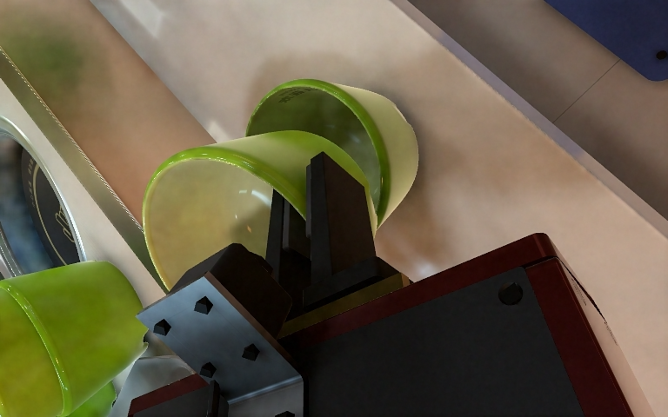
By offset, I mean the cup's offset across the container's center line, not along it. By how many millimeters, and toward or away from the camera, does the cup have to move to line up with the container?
1.8 mm away from the camera.
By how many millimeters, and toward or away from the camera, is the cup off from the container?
1.8 mm toward the camera.
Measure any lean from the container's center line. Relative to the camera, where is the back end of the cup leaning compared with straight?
Toward the camera
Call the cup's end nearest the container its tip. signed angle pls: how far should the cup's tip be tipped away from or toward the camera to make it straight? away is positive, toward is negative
-5°
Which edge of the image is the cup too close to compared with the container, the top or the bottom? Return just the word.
bottom
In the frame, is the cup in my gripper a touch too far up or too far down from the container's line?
down
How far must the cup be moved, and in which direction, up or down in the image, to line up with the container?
17.5 mm up
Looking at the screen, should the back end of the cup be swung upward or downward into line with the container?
upward
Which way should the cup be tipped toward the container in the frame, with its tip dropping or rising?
dropping
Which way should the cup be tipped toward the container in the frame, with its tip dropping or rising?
dropping
